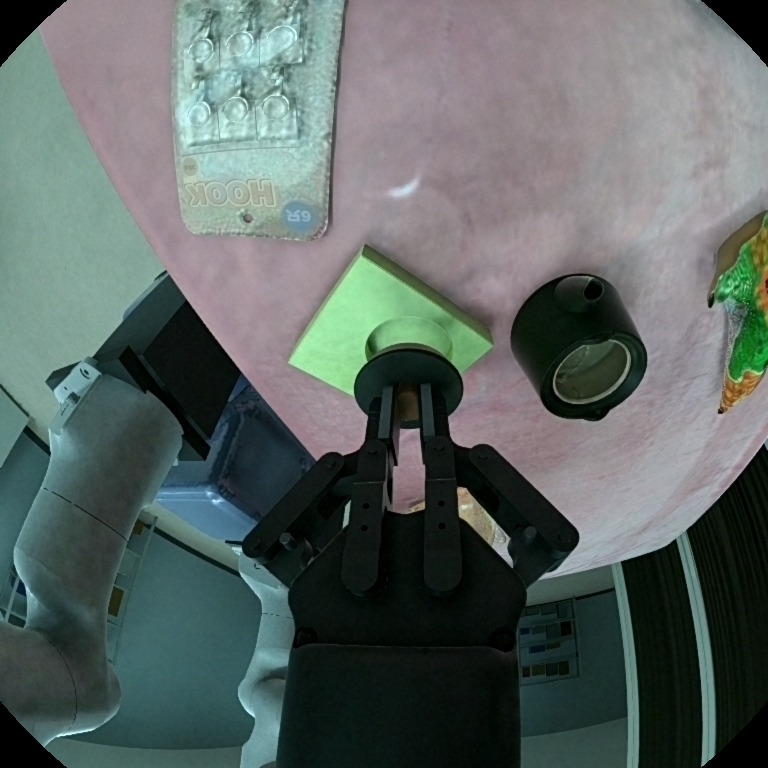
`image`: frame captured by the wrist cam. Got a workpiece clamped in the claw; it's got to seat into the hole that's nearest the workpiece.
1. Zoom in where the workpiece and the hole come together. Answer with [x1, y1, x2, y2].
[280, 240, 500, 460]
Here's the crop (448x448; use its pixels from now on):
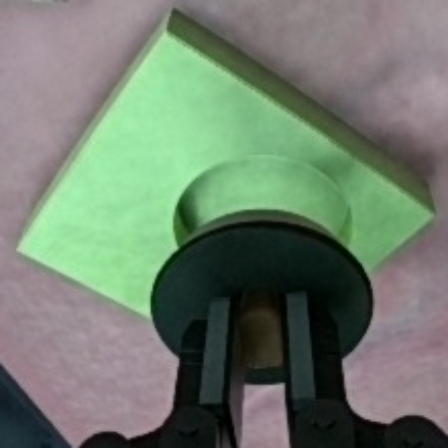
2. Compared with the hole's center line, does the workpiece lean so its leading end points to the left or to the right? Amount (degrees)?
1.1° left
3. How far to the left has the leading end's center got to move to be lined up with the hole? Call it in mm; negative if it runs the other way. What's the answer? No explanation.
-0.2
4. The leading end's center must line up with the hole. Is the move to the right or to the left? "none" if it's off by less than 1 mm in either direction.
none
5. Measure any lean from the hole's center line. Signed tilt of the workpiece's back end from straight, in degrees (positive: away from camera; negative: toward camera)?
-1.7°
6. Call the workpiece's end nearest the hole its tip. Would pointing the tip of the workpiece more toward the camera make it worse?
No
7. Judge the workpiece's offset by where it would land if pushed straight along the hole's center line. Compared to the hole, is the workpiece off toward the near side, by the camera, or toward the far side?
Toward the near side, 16.4 mm.
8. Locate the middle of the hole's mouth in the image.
[262, 230]
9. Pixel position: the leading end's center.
[261, 280]
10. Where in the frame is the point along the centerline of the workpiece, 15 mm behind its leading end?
[262, 318]
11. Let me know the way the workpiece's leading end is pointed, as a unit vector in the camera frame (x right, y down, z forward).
[0.04, -0.68, 0.73]
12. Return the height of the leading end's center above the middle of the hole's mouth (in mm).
42.0
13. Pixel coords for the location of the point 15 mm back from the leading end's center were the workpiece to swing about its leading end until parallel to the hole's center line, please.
[261, 319]
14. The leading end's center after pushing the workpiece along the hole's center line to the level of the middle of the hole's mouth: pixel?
[262, 191]
